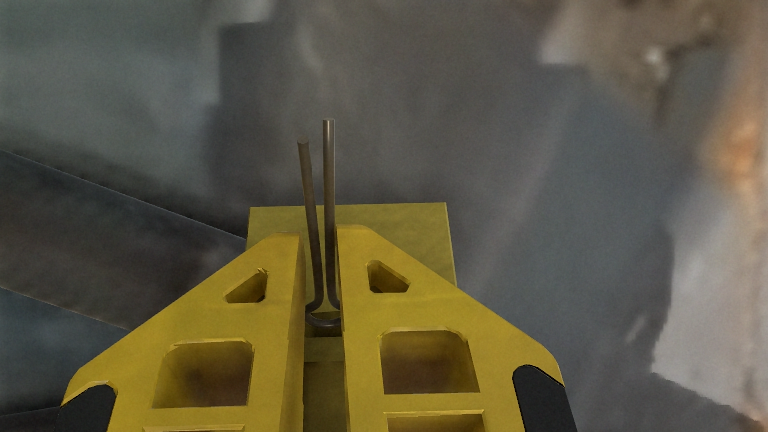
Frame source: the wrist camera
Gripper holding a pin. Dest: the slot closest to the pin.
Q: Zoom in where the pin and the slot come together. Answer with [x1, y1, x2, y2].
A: [200, 210, 420, 430]
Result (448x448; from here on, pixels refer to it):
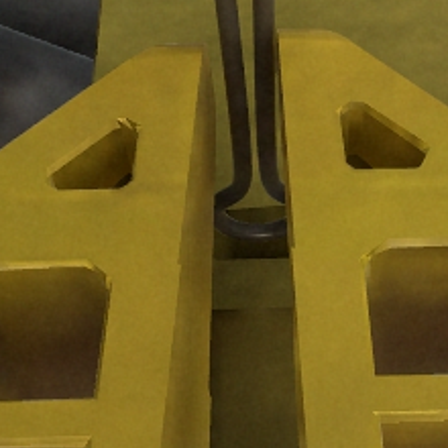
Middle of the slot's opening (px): (278, 231)
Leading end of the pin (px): (260, 237)
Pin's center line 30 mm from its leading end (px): (244, 16)
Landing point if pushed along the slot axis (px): (261, 258)
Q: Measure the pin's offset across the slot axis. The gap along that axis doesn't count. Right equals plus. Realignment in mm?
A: 1.5 mm
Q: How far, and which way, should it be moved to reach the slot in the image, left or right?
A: 1.5 mm right
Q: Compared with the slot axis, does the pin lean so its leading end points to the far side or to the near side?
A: Far side
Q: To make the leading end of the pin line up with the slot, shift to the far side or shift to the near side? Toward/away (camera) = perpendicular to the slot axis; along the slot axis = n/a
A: Far side
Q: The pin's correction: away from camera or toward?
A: Away from the camera.
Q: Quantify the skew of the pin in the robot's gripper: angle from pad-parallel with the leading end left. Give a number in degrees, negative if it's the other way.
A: 0
